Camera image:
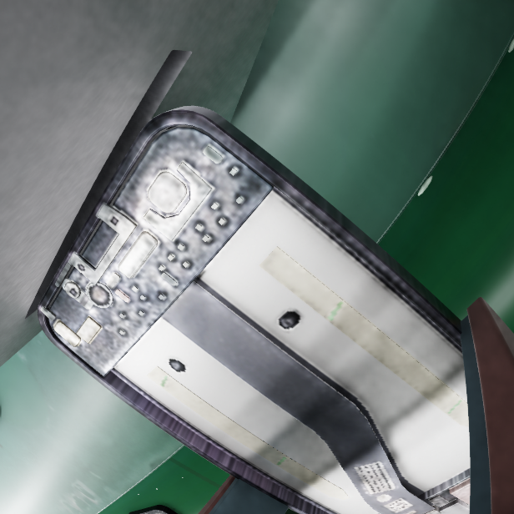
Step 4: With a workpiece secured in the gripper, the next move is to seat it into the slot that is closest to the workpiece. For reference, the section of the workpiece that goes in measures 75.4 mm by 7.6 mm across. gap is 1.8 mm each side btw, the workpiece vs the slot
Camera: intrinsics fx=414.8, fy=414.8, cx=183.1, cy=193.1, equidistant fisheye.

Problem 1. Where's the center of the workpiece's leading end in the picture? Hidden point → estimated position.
[87, 226]
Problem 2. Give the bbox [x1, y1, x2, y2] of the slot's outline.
[23, 49, 193, 320]
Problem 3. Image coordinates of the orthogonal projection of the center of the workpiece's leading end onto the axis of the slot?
[94, 212]
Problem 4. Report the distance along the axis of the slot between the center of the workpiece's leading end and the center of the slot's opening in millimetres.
1.3 mm
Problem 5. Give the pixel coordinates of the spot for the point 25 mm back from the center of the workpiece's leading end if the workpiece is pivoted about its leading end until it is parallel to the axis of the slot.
[173, 297]
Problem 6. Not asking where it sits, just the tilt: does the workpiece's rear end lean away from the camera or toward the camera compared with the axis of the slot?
Away
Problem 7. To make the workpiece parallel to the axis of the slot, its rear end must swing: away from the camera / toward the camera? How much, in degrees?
2° toward
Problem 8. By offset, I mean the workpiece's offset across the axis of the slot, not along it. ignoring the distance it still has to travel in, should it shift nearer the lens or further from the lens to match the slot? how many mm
nearer the lens, 3.3 mm
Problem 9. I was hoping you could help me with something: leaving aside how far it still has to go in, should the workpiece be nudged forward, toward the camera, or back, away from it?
forward
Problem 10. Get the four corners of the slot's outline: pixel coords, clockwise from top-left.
[170, 49], [193, 51], [47, 301], [23, 320]
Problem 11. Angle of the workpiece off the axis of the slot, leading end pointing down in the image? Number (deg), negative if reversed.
0
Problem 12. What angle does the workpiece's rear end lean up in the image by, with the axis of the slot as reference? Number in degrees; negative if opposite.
0
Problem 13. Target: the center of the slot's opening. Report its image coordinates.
[89, 208]
